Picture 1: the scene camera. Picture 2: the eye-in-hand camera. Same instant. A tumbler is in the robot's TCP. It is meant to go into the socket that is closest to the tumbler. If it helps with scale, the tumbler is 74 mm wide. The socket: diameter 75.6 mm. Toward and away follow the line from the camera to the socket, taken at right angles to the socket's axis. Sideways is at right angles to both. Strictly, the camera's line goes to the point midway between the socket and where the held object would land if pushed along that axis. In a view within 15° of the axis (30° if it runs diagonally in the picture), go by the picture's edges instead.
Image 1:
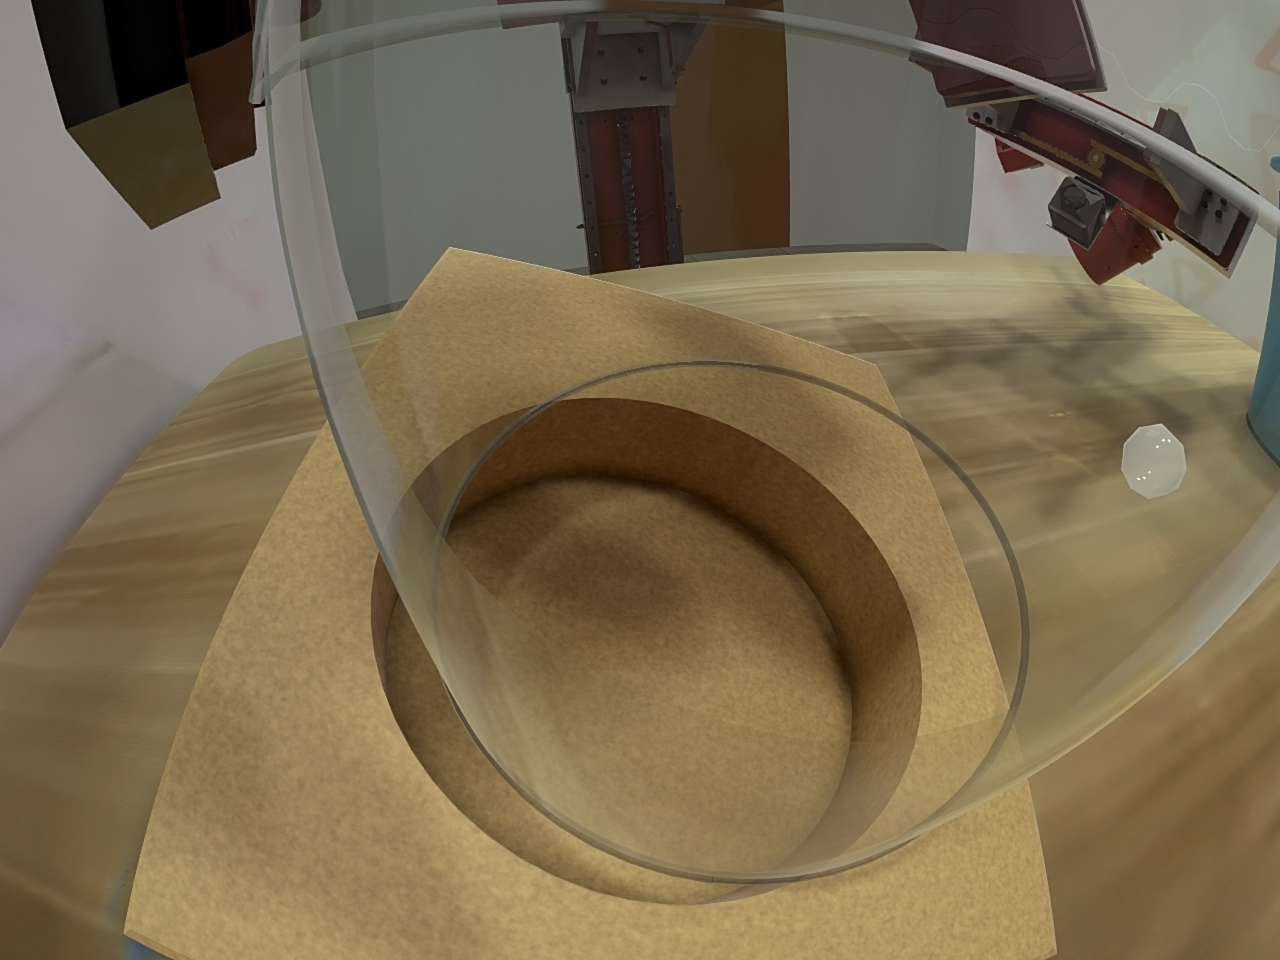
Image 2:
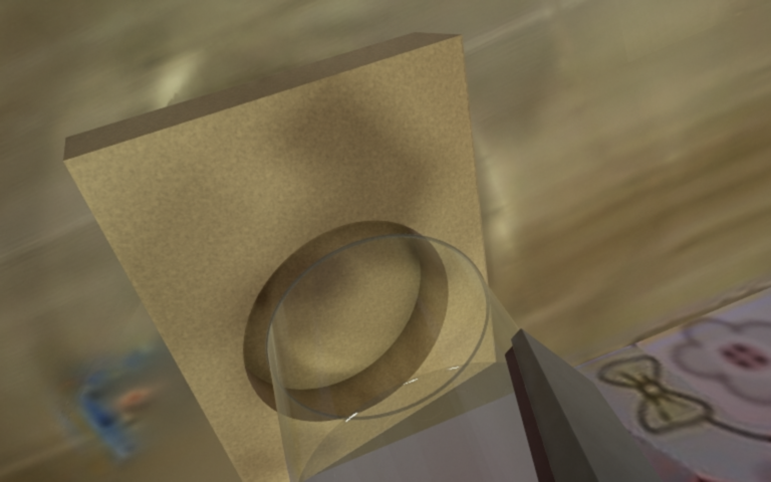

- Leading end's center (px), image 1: (749, 550)
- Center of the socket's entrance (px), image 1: (682, 593)
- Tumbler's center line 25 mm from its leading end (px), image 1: (797, 376)
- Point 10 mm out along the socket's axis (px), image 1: (711, 547)
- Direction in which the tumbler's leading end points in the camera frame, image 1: [-0.03, 0.68, 0.73]
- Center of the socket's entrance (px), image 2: (356, 326)
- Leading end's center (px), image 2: (383, 334)
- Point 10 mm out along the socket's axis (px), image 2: (370, 342)
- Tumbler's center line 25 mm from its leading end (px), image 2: (407, 391)
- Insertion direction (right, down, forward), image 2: [-0.49, -0.36, 0.79]
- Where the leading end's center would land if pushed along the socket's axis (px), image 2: (368, 319)
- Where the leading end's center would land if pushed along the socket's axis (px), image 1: (716, 596)

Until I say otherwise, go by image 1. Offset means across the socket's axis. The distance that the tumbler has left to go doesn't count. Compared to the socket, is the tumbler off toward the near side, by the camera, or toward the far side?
Toward the far side, 2.8 mm.

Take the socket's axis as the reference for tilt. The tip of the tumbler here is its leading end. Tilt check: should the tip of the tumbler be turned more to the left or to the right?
left

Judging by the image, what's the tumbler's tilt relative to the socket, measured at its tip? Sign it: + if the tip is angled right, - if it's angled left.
11.6°

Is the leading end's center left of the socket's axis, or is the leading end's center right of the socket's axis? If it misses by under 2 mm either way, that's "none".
Right

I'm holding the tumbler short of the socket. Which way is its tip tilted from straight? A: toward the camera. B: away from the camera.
B

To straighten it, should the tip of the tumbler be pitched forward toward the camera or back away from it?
The tip should be pitched forward toward the camera.
